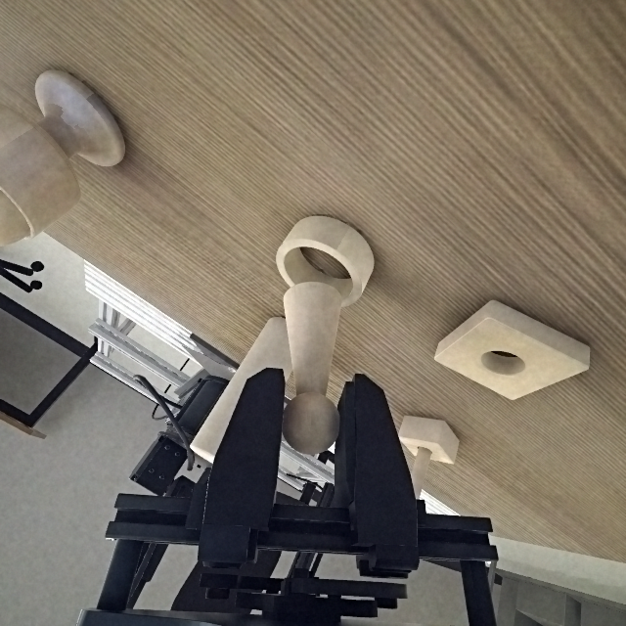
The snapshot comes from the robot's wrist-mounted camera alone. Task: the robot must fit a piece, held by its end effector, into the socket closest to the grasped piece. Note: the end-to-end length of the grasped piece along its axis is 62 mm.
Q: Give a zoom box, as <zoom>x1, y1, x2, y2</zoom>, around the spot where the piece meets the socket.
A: <zoom>130, 190, 450, 510</zoom>
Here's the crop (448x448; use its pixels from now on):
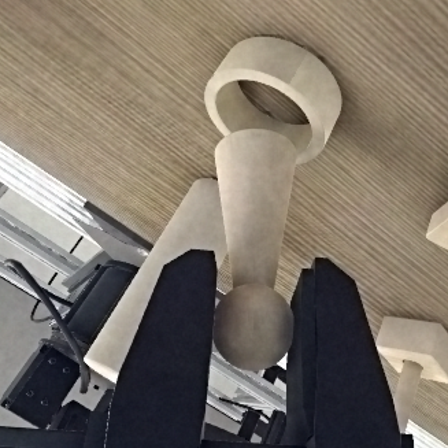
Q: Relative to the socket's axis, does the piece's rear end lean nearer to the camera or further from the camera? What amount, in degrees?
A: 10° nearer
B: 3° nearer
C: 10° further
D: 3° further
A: A
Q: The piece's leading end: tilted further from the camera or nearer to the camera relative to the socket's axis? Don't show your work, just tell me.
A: Further
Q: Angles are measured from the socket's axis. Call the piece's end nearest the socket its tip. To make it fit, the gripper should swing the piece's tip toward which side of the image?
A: Right
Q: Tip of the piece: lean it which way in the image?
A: Right
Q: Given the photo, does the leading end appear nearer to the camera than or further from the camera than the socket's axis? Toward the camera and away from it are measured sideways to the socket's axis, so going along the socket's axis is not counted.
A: Nearer
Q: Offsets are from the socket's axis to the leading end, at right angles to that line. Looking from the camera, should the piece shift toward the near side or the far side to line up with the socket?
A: Far side
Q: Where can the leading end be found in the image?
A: (255, 154)
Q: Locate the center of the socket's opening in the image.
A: (262, 121)
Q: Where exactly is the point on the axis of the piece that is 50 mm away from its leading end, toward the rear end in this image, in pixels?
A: (253, 317)
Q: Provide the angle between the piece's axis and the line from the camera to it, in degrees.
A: 51°
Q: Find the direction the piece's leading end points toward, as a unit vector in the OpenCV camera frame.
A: [0.01, -0.80, 0.60]
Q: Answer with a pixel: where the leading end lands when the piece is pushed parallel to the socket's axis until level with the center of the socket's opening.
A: (273, 124)
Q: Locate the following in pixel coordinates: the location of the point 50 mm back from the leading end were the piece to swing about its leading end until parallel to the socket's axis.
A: (171, 302)
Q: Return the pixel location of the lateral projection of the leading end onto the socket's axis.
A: (244, 151)
